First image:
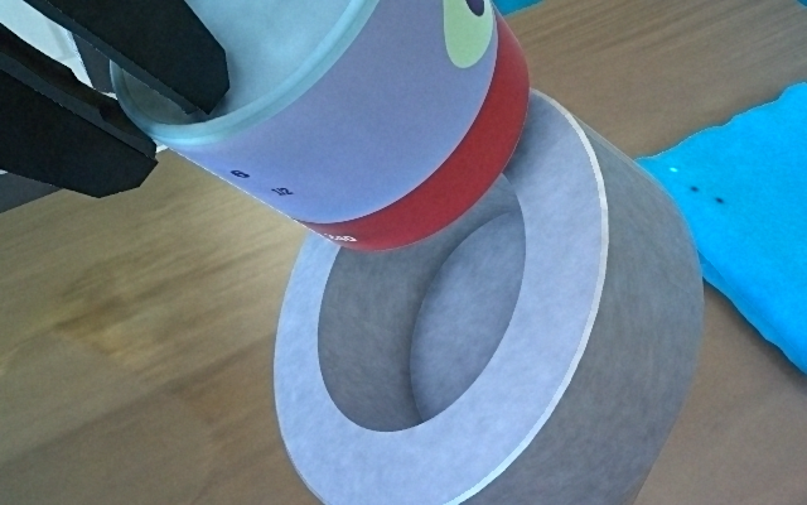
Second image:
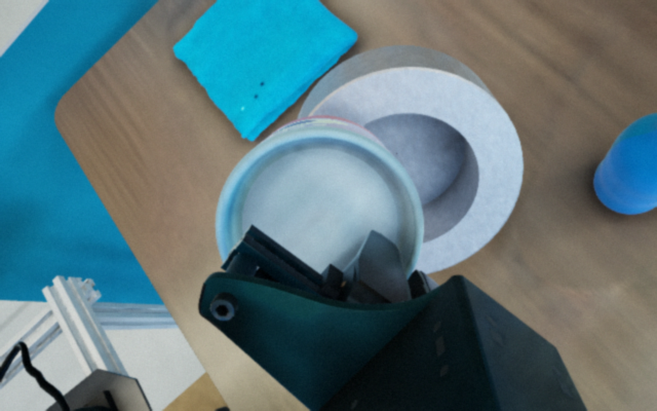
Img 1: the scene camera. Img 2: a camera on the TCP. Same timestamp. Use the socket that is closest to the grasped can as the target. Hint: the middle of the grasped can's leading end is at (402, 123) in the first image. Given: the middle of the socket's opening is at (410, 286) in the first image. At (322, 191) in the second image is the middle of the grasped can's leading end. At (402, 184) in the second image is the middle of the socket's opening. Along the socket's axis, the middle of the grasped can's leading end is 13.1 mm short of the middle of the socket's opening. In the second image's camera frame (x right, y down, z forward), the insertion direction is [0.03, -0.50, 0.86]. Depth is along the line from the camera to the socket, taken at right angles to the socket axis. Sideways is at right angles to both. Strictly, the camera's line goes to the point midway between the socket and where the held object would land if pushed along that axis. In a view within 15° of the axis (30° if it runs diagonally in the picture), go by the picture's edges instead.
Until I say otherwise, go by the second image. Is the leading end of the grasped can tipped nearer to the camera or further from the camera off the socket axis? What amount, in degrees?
15° further

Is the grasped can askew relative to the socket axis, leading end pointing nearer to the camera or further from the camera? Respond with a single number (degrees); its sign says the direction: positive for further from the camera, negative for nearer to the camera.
15

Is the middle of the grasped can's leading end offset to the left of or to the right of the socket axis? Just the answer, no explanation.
left

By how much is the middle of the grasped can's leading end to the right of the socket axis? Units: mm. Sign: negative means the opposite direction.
-34

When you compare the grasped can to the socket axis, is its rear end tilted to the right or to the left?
right

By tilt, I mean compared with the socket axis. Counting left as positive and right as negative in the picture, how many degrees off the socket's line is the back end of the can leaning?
-3°

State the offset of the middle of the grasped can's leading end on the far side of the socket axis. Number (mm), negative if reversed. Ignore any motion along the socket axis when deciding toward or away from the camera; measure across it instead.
-6

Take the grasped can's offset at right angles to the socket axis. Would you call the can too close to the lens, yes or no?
Yes
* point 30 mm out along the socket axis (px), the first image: (306, 238)
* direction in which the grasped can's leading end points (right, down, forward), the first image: [0.51, 0.36, 0.78]
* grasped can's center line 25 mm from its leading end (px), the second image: (321, 207)
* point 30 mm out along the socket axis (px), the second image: (410, 220)
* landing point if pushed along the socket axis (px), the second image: (323, 177)
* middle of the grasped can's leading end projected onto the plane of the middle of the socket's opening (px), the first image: (441, 147)
